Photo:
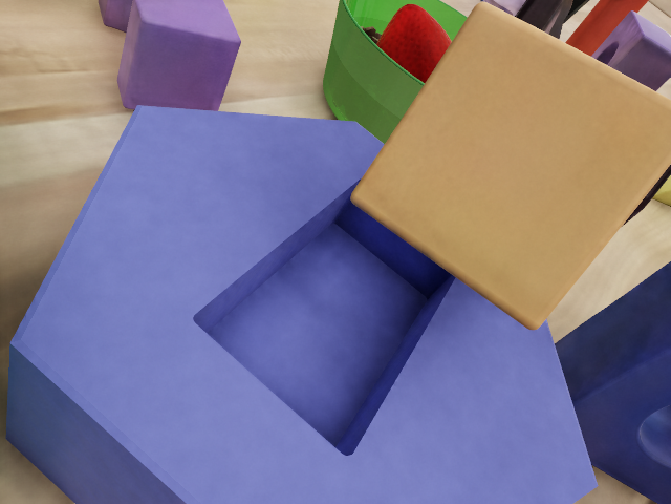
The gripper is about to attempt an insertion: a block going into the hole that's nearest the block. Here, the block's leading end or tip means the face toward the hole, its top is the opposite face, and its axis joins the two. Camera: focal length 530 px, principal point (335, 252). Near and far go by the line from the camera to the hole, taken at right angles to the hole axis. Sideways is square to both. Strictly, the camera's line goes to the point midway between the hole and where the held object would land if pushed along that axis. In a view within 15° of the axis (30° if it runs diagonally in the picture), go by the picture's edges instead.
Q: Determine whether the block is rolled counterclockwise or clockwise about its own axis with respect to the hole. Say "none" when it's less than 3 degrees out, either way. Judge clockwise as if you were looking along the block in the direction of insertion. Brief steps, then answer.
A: Across its leading end, its midline runs from (399, 211) to (536, 307)
Matched to the hole, that would run from (397, 211) to (536, 304)
So it's rolled about 9° clockwise
Answer: clockwise
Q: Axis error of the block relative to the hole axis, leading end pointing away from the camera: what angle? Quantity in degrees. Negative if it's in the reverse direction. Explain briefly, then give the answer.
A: If it were straight, the block would be seen about 57° from end-on
It's seen about 84° from end-on
Its top leans 84 - 57 = 27° away from the camera, so its leading end points towards the camera
Answer: -27
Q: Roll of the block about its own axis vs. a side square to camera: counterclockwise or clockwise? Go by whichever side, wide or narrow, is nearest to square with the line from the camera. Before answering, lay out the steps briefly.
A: Across its leading end, its midline runs from (399, 211) to (536, 307)
Square to the camera, that would run from (397, 211) to (536, 305)
So it's rolled about 5° clockwise
Answer: clockwise
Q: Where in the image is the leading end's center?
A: (465, 257)
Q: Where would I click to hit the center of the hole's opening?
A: (356, 284)
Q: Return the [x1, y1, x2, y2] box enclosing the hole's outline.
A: [188, 176, 467, 459]
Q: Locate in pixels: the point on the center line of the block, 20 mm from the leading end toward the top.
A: (517, 183)
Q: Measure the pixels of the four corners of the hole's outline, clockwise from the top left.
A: (188, 319), (361, 176), (467, 261), (349, 459)
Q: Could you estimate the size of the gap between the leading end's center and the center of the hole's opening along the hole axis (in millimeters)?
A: 25.7
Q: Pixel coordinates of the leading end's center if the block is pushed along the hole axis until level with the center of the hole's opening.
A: (407, 316)
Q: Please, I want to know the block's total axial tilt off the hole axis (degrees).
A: 28
